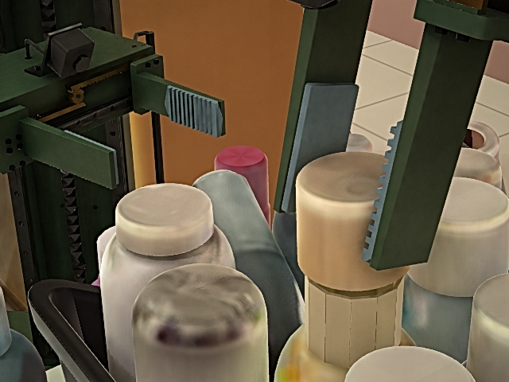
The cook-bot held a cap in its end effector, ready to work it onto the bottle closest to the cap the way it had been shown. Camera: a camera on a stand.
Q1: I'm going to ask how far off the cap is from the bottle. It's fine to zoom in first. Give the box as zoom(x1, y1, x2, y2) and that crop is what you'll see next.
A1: zoom(270, 120, 500, 350)
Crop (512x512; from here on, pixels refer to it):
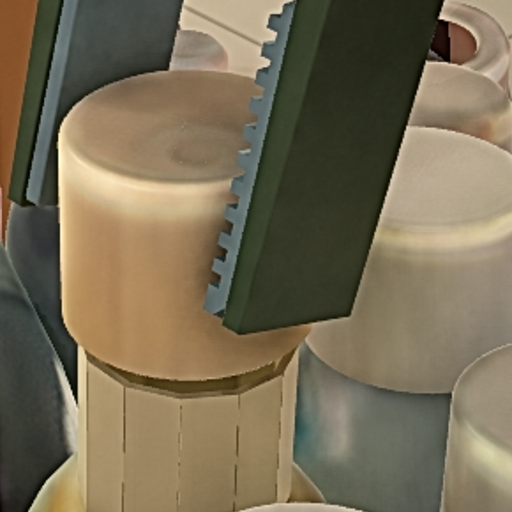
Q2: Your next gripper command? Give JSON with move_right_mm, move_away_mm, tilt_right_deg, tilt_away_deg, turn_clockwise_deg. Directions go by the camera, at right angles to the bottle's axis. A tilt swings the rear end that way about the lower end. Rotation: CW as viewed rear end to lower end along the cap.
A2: {"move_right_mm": 0.0, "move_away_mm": -3.3, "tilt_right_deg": 3, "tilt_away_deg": 2, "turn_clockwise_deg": 0}
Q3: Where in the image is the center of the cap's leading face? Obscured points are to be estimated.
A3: x=189, y=307
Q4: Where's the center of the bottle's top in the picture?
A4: x=188, y=336
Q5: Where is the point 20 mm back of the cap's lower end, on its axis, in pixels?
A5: x=187, y=196
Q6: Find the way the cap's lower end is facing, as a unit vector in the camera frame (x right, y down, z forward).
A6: [0.07, 0.87, 0.49]
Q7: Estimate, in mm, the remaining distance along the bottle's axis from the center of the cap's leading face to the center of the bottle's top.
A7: 3.2 mm
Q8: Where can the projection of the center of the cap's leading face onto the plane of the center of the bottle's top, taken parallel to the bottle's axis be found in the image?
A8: x=188, y=325
